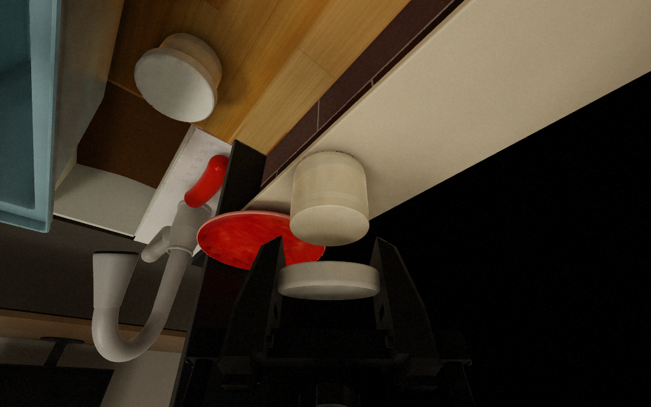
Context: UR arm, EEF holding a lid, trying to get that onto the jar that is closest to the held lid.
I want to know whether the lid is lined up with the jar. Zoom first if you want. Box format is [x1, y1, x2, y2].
[260, 180, 400, 320]
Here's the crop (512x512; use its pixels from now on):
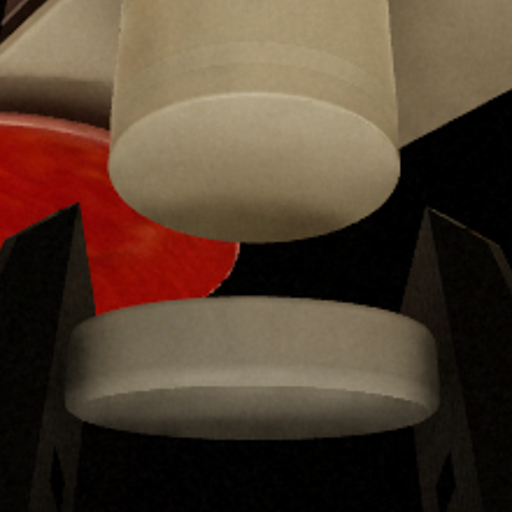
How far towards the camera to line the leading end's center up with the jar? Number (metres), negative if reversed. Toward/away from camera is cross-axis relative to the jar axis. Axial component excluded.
+0.0031
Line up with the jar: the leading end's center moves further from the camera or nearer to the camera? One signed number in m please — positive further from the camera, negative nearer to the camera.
-0.0031
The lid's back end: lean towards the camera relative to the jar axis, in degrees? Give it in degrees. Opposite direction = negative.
-8.7
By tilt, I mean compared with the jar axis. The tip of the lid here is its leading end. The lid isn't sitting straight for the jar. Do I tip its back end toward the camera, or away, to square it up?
Toward
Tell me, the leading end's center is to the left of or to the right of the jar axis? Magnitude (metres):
Left, 0.0002 m
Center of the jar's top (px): (253, 178)
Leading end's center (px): (251, 342)
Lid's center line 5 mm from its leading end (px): (251, 384)
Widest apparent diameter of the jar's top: 291 px
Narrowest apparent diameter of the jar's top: 146 px
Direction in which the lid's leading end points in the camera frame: [0.01, -0.89, 0.45]
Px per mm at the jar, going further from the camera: 3.8
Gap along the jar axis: 0.0217 m
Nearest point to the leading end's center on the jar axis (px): (252, 333)
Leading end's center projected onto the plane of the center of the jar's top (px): (252, 190)
